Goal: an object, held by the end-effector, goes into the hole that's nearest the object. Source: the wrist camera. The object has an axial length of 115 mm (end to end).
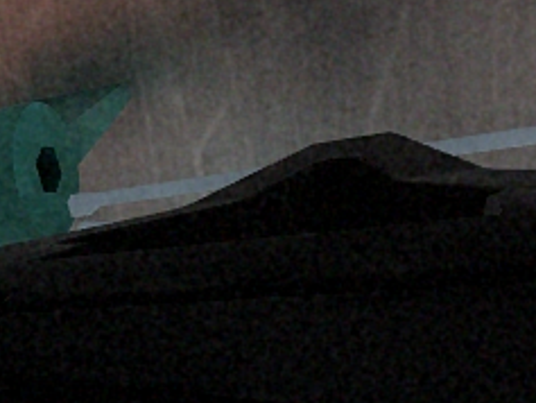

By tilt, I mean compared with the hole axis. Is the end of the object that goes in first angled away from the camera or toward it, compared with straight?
away

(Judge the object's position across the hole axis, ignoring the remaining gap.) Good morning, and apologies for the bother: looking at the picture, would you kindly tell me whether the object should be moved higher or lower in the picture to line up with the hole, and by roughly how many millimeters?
Higher, by 7.5 mm

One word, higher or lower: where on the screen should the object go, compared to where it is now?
higher
